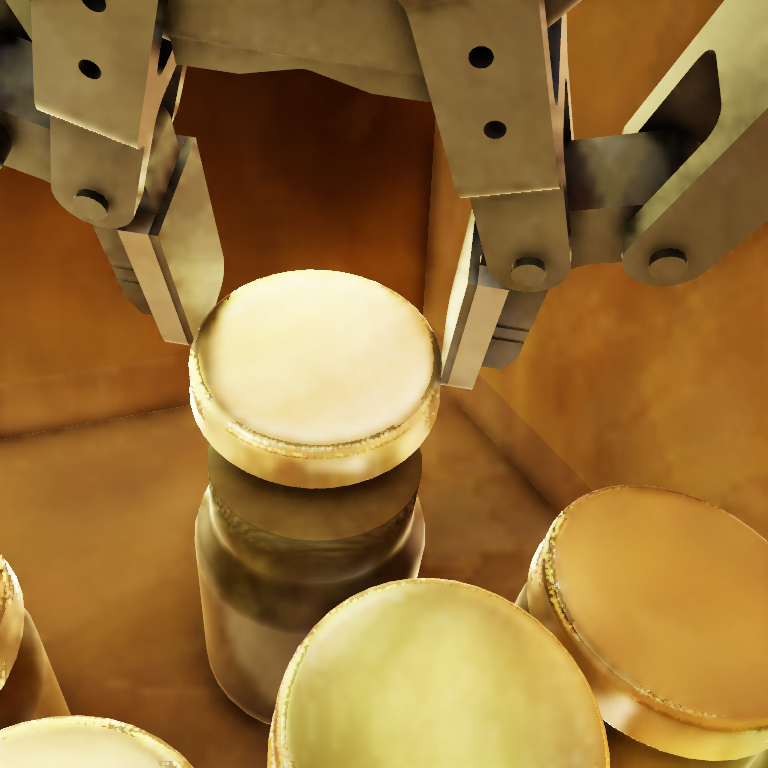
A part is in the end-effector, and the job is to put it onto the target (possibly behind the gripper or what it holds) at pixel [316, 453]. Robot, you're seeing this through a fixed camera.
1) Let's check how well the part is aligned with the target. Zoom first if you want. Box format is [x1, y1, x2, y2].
[190, 190, 580, 580]
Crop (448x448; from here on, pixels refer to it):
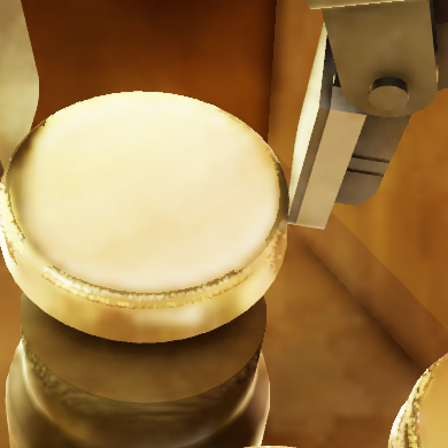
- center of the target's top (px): (145, 302)
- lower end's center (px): (146, 223)
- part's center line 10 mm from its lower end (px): (147, 185)
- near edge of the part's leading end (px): (138, 345)
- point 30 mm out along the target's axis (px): (154, 166)
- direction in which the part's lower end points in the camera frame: [-0.09, 0.64, 0.76]
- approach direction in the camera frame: [-0.11, 0.75, 0.65]
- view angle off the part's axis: 40 degrees
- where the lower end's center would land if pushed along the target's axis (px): (144, 256)
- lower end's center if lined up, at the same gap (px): (147, 268)
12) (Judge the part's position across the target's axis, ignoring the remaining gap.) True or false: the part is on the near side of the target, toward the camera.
False
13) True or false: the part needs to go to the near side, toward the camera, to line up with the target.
True
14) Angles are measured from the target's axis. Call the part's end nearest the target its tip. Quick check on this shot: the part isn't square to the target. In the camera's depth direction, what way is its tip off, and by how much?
Away from the camera, 9°
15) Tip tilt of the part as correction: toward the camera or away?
As correction, the tip should be tilted 9° toward the camera.
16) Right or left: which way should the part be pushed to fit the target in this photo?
It should be pushed to the right.
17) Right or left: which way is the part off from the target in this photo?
It's off to the left.
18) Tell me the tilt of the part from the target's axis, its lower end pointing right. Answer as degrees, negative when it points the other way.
1
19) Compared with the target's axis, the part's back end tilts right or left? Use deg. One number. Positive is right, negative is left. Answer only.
-1
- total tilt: 9 degrees
